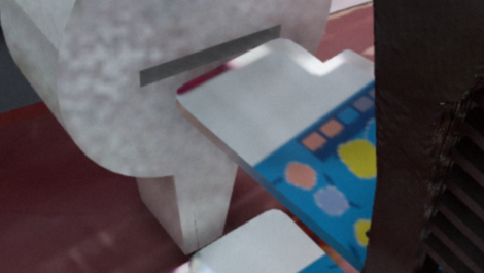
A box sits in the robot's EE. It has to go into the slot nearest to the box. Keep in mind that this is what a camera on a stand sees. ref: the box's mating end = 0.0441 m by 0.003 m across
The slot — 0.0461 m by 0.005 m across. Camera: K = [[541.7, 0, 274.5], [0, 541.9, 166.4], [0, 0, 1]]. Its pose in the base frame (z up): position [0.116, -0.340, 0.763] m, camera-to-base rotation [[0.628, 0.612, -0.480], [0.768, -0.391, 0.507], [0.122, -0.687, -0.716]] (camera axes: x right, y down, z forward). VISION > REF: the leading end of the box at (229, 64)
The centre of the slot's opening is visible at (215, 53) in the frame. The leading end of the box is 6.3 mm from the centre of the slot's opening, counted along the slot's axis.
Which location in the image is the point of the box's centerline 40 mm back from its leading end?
(344, 156)

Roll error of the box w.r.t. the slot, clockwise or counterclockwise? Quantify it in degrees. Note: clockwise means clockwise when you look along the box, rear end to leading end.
clockwise, 2°

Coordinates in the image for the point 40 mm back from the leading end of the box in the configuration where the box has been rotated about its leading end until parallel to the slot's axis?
(331, 155)

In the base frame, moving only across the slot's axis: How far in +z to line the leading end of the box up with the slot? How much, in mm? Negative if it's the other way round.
-0.3

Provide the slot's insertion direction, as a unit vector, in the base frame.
[-1.00, 0.00, 0.00]

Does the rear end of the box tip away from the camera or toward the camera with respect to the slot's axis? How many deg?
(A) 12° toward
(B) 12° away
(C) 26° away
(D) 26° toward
B

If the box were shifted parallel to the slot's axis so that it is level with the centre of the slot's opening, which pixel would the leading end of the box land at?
(215, 52)

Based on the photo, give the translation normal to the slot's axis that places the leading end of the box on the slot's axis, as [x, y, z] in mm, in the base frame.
[0.0, 0.2, -0.3]

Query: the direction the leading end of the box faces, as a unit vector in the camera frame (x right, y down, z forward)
[-0.73, -0.62, 0.29]

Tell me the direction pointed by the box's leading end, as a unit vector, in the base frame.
[-0.98, -0.17, 0.12]
